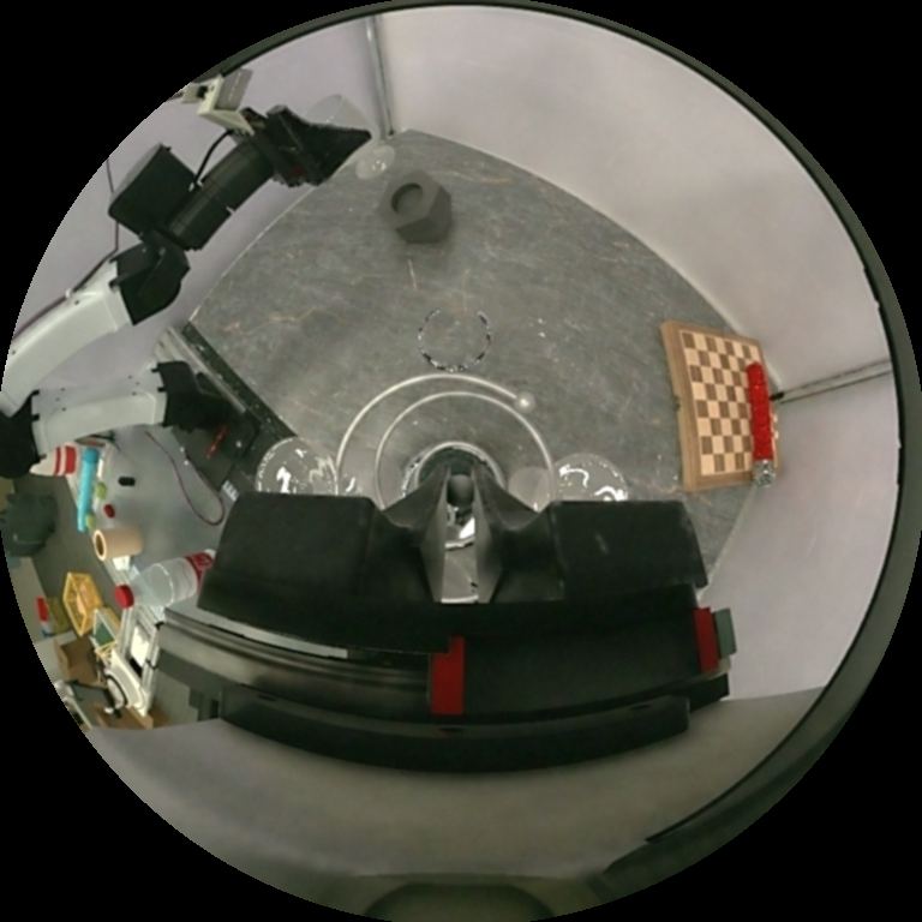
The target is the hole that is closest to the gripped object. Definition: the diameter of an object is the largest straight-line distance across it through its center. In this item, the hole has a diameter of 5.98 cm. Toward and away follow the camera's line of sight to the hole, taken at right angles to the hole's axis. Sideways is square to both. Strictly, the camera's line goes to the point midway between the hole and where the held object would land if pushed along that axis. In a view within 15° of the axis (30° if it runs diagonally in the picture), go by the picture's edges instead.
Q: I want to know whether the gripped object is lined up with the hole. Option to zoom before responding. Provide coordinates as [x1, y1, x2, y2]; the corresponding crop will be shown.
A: [250, 70, 480, 300]
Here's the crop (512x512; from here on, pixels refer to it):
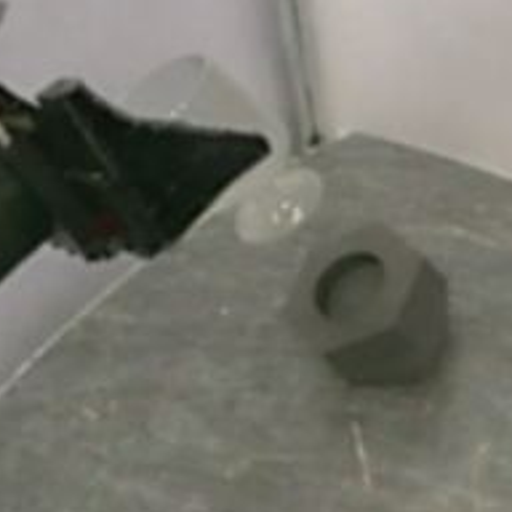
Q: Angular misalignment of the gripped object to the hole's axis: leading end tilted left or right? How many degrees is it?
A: left, 5°
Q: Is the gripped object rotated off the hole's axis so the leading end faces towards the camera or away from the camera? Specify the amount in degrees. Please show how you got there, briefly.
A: If it were straight, the gripped object would be seen about 51° from end-on
It's seen about 53° from end-on
Its back end leans 53 - 51 = 2° away from the camera, so its leading end points towards the camera
So: towards, 2°
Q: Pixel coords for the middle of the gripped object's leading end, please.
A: (280, 207)
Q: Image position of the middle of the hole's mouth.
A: (347, 284)
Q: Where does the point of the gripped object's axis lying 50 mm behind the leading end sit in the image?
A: (228, 162)
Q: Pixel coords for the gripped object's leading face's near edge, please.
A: (304, 223)
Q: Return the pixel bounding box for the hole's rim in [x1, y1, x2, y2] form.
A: [313, 251, 384, 319]
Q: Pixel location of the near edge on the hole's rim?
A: (371, 303)
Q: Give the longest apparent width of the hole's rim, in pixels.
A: 81 px
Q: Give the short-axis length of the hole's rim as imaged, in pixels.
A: 56 px
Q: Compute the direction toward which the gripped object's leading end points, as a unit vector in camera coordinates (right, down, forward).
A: [0.34, -0.19, 0.92]
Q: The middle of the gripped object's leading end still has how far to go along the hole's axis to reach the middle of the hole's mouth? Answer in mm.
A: Unclear at this size: probably 74 to 132 mm. A closer look would settle it.
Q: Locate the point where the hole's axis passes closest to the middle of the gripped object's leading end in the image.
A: (239, 210)
